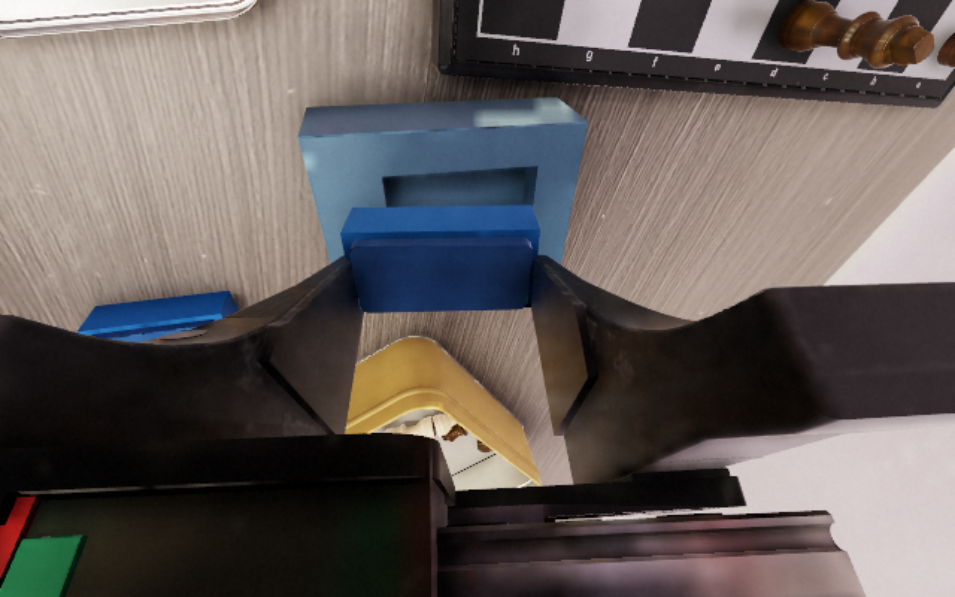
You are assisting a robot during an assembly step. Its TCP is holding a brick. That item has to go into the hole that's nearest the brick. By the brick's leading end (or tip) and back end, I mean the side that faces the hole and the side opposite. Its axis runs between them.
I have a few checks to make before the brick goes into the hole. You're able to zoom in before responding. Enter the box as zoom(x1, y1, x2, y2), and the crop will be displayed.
zoom(220, 0, 670, 450)
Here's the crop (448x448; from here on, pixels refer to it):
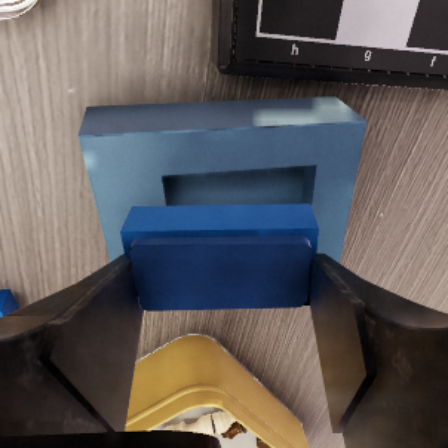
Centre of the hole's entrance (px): (241, 206)
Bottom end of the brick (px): (223, 244)
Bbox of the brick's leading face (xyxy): [131, 203, 310, 280]
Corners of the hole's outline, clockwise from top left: (161, 175), (316, 164), (308, 231), (171, 245)
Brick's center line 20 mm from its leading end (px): (222, 272)
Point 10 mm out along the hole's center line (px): (246, 217)
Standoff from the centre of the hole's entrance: 29.2 mm
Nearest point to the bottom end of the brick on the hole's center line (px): (256, 242)
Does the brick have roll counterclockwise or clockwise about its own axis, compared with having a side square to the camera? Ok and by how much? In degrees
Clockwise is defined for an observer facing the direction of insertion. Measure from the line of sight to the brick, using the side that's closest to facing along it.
Counterclockwise, 5 degrees
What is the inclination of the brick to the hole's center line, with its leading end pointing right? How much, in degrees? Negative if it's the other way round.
9
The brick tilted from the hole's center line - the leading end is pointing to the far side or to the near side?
Far side
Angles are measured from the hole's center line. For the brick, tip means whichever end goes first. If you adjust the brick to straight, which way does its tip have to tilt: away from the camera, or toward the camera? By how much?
Toward the camera, 7 degrees
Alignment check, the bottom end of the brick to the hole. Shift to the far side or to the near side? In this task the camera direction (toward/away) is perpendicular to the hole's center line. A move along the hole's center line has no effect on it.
Far side
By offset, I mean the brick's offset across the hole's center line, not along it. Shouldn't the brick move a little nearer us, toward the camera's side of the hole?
No
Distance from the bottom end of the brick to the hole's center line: 12.8 mm
